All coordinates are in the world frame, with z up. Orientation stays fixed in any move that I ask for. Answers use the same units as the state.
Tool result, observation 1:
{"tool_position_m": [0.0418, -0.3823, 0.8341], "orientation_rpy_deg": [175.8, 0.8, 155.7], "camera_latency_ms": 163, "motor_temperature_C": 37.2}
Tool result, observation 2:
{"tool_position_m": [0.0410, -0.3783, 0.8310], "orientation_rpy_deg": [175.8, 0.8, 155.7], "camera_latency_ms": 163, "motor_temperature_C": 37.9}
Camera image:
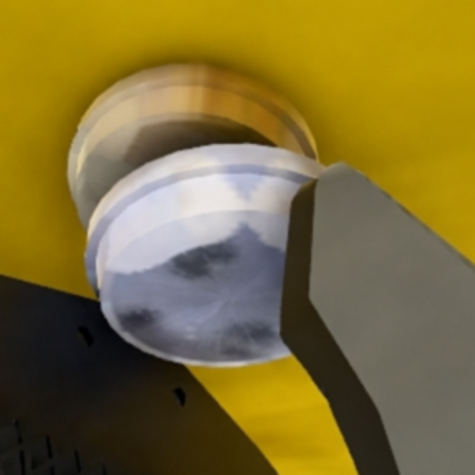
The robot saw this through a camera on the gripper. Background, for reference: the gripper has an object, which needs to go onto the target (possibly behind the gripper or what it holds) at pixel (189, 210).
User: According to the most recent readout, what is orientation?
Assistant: [175.8, 0.8, 155.7]
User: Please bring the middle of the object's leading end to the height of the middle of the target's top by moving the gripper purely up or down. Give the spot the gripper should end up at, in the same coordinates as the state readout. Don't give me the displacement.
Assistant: [0.0410, -0.3783, 0.8264]
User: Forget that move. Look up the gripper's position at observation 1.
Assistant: [0.0418, -0.3823, 0.8341]
